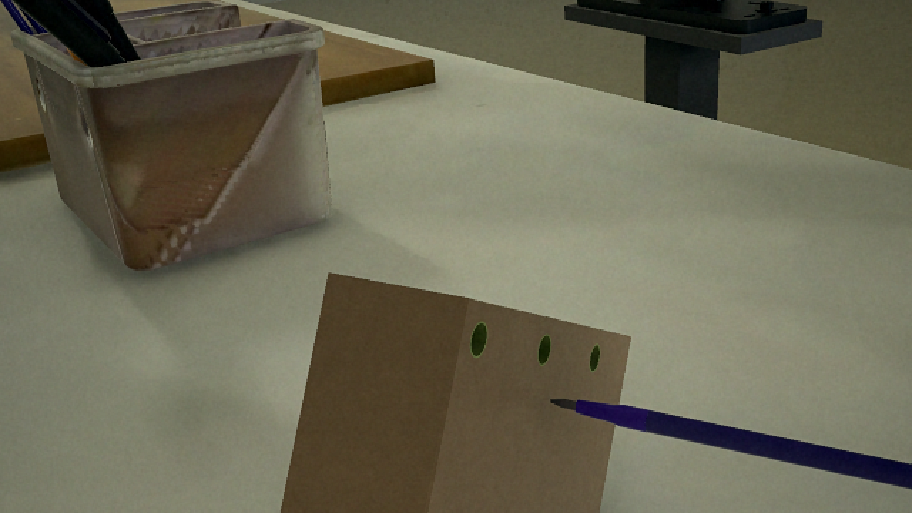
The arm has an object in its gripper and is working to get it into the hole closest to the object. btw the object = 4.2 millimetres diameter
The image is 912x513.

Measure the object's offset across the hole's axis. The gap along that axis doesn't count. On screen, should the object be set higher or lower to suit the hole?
higher
